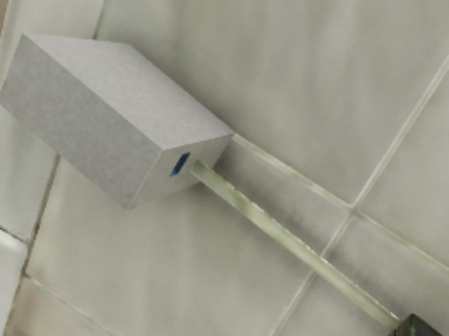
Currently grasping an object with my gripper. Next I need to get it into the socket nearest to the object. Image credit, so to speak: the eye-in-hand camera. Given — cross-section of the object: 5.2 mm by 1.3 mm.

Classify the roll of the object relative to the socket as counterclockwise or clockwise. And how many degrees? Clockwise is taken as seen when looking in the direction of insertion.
Can't tell exactly from this view: probably between 26° clockwise and 23° counterclockwise. A closer look or another angle would help.
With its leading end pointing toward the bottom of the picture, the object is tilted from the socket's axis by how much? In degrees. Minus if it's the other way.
1
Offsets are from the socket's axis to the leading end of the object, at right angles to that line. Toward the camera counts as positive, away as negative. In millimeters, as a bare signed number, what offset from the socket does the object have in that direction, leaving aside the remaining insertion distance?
-8.6
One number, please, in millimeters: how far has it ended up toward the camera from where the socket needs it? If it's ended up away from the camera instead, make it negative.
-8.6 mm
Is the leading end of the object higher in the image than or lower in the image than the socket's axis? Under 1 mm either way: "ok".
Higher
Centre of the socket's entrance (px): (179, 164)
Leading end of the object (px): (193, 165)
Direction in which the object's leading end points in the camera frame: [-0.78, -0.62, -0.02]
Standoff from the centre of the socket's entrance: 0.5 mm
